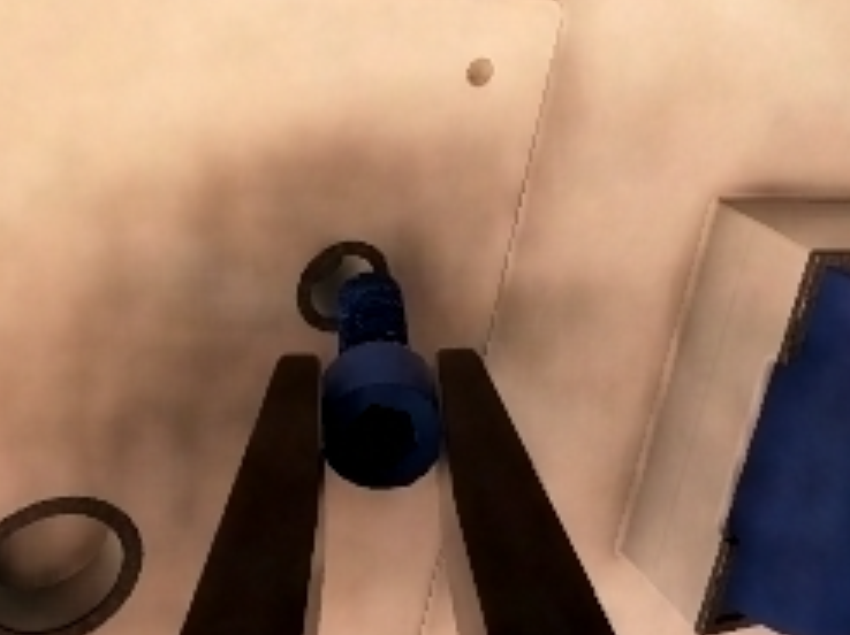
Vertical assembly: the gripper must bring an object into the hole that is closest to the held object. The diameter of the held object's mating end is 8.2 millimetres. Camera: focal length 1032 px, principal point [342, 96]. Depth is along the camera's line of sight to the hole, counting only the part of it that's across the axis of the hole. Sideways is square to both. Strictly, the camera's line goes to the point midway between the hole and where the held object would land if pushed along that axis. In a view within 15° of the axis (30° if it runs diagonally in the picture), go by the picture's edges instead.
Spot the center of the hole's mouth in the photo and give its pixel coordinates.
[344, 287]
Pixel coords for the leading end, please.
[370, 300]
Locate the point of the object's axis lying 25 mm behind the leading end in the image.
[381, 422]
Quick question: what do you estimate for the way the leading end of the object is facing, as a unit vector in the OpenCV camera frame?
[-0.02, -0.31, 0.95]
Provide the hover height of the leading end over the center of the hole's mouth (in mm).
2.1 mm
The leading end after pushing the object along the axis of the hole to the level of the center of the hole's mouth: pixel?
[363, 292]
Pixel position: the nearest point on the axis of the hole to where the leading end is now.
[350, 295]
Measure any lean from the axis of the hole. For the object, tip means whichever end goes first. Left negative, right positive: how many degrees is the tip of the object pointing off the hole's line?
17°
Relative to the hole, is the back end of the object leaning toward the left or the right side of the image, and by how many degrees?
Toward the left side, 17 degrees
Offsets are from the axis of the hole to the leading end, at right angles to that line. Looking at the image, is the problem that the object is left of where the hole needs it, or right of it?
It's right of it.
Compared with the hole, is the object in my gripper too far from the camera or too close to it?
It's too far from the camera.
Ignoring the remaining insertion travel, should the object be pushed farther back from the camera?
No.
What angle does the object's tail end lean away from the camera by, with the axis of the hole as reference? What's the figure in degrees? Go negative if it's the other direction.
-14
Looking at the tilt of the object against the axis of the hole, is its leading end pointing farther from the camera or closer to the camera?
farther
